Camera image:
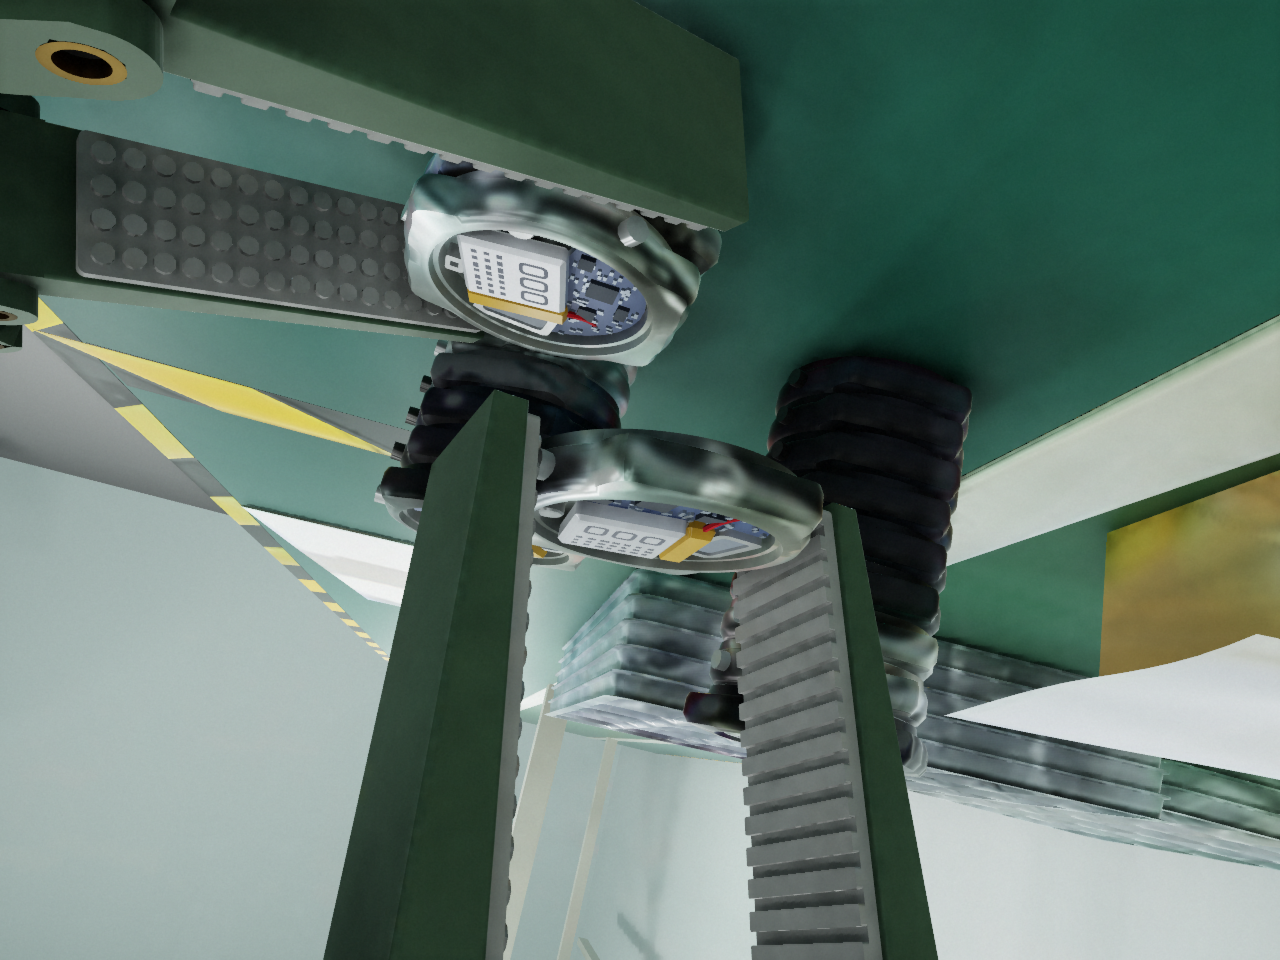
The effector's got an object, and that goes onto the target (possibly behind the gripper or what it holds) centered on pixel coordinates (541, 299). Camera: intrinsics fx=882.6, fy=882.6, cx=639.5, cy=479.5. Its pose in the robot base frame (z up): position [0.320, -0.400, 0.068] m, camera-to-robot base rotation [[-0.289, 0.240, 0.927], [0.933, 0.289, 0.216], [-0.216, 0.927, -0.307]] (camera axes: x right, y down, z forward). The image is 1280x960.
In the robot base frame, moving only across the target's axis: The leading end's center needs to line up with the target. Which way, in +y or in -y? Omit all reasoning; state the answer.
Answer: -y
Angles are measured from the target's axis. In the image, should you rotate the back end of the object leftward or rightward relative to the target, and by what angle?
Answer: Leftward, 5.5°
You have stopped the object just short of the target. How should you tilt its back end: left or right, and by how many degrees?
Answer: Left, 5.5°
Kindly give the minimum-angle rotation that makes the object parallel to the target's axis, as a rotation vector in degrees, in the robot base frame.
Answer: [5, 2, 0]
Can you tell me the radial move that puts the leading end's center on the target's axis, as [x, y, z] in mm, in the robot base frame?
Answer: [9.0, -24.3, 0.0]
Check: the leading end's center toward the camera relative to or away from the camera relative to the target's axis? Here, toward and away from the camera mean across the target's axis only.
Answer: Toward
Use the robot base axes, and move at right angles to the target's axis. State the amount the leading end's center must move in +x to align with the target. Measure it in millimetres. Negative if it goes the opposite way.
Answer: 9.0
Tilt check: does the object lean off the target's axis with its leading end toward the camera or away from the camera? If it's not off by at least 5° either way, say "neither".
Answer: neither
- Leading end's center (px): [661, 479]
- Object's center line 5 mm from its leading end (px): [658, 510]
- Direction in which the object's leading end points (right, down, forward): [0.12, -0.94, 0.31]
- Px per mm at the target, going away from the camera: 2.9
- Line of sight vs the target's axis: 62.6°
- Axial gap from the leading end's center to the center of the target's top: 26.6 mm
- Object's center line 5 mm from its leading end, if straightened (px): [655, 510]
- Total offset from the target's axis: 25.9 mm
